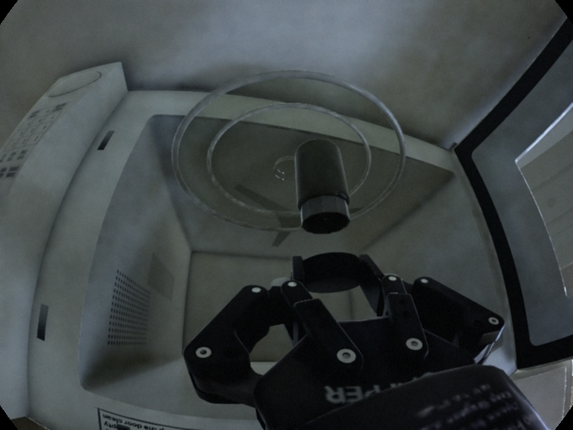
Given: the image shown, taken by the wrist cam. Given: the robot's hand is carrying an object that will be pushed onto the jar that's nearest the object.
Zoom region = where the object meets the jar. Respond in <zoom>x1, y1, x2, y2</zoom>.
<zoom>270, 170, 410, 310</zoom>
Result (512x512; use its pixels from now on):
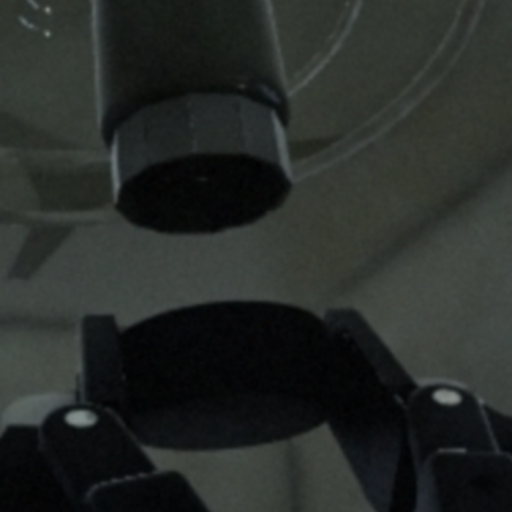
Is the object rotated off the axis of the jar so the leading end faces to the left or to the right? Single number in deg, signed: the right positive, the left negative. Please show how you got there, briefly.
Leading end at (219, 340)
10 mm back along its center line: (223, 389)
If it were straight, that would be at (224, 390)
The difference has a component of 0.4 px to the left
At about 5.24 px/mm, that's 0.4 / 5.24 = 0.1 mm
Its tail end leans asin(0.1 / 10) = 1° that way, so its leading end points to the right
Final answer: 1
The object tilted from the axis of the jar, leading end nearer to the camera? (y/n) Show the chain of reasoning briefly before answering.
If it were straight, the object would be seen about 73° from end-on
It's seen about 70° from end-on
Its tail end leans 73 - 70 = 3° nearer to the camera, so its leading end points further from the camera
Final answer: No
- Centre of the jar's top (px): (203, 197)
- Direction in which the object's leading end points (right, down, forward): [0.00, -0.84, 0.54]
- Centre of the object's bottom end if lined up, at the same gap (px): (217, 336)
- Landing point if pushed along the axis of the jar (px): (206, 203)
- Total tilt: 3°
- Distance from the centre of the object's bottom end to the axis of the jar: 2.7 mm
